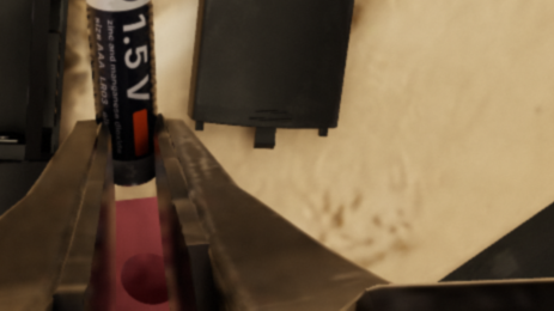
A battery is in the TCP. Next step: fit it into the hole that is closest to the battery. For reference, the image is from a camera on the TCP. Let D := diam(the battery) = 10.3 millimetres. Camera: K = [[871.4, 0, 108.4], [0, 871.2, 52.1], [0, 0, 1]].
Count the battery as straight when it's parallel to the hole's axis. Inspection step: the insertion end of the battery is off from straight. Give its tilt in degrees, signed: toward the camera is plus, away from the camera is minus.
11°
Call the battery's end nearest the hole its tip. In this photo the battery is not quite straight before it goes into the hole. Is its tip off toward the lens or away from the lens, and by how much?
Toward the lens, 11°
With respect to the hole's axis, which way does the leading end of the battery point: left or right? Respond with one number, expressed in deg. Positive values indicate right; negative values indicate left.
14
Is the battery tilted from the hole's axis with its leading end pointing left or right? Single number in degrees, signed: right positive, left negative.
14
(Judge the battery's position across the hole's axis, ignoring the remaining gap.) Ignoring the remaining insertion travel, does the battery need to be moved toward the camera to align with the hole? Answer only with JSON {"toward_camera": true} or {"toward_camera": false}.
{"toward_camera": true}
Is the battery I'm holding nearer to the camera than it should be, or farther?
It's farther than it should be.
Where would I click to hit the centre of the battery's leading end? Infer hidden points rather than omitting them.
(130, 169)
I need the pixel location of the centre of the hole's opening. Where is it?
(149, 278)
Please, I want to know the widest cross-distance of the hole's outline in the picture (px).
60 px
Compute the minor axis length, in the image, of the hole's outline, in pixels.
50 px
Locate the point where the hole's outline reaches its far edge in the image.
(155, 254)
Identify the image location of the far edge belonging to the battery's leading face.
(137, 152)
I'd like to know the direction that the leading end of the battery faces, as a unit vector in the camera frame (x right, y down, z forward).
[0.06, 0.87, 0.48]
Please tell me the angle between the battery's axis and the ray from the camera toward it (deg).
53°
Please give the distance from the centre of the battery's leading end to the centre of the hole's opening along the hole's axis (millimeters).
24 mm
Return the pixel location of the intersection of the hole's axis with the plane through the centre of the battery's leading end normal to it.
(173, 198)
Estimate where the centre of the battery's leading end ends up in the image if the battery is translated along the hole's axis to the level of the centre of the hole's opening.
(110, 250)
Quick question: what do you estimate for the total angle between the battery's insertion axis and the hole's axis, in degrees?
18°
